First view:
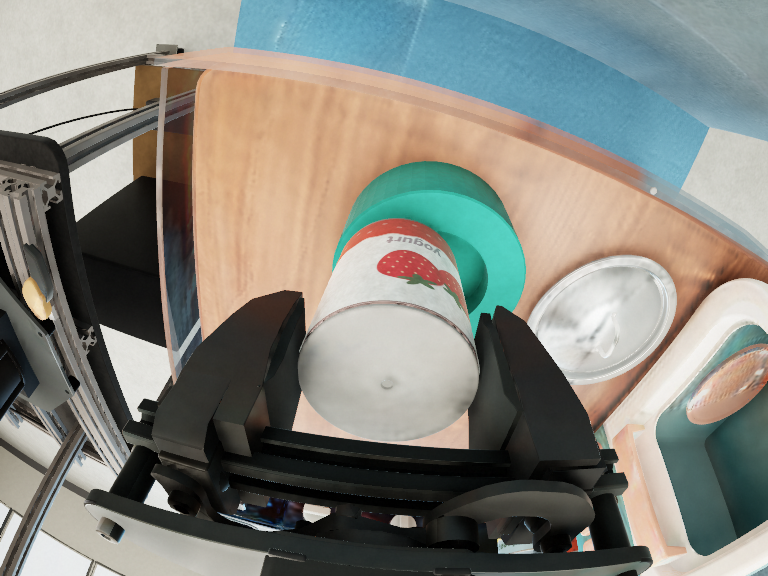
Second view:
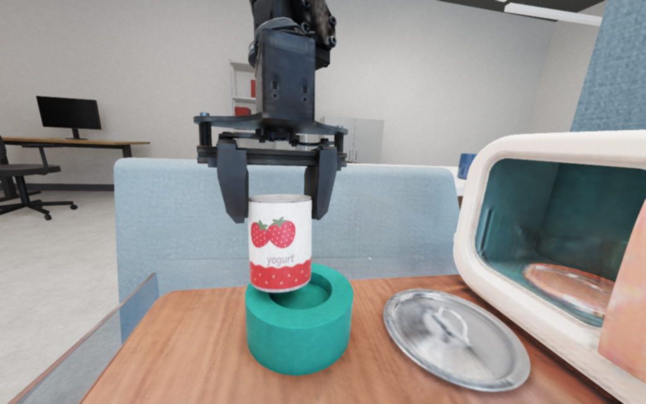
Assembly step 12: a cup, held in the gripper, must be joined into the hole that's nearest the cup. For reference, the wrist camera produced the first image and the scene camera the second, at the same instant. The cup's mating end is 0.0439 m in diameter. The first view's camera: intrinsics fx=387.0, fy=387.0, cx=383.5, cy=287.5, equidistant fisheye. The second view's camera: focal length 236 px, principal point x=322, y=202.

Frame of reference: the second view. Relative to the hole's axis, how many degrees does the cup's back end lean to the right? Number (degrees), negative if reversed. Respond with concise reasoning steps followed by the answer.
Leading end at x=281, y=278
50 mm back along its center line: x=280, y=211
If it were straight, that would be at x=281, y=213
The difference has a component of 1.8 px to the left
At about 1.45 px/mm, that's 1.8 / 1.45 = 1.2 mm
Its back end leans asin(1.2 / 50) = 1° that way, so its leading end points to the right
=> -1

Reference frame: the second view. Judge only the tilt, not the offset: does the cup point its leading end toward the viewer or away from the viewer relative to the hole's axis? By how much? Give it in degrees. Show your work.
If it were straight, the cup would be seen about 58° from end-on
It's seen about 66° from end-on
Its back end leans 66 - 58 = 8° away from the viewer, so its leading end points toward the viewer
=> 8 deg toward

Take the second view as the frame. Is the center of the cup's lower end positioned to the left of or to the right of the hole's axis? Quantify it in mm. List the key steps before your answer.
Leading end at x=281, y=278, hole at x=300, y=287
Gap along the axis ≈ 5.7 mm
Pushed straight in, it lands at x=281, y=285
Its miss has a component of 19.2 px to the left
Scale that way ≈ 1.37 px/mm
Offset = 19.2 / 1.37 = 14.0 mm
=> 14.0 mm left

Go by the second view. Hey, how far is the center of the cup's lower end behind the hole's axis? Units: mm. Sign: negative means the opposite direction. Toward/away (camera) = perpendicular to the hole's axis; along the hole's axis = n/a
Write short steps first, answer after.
The second view: leading end at x=281, y=278, hole at x=300, y=287
The first view: leading end at x=397, y=273, hole at x=429, y=283
Let g be the gap along the axis, d the offset away from the second view's camera, and s the offset to the right in the second view
s ≈ -14.0 mm
In the second view it looks 6.5 mm out along the axis: 0.83 g + 0.56 d + 0.03 s = 6.5
In the first view it looks -3.8 mm out along the axis: 0.58 g - 0.76 d + 0.3 s = -3.8
Solving: g = 5.7 mm, d = 3.9 mm
=> 3.9
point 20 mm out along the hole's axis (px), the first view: x=429, y=315
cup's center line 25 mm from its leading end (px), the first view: x=394, y=308
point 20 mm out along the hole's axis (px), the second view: x=301, y=262
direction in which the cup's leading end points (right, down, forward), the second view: [-0.01, 0.99, 0.12]
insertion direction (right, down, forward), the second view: [-0.05, 0.97, 0.24]
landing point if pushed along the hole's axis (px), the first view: x=398, y=265
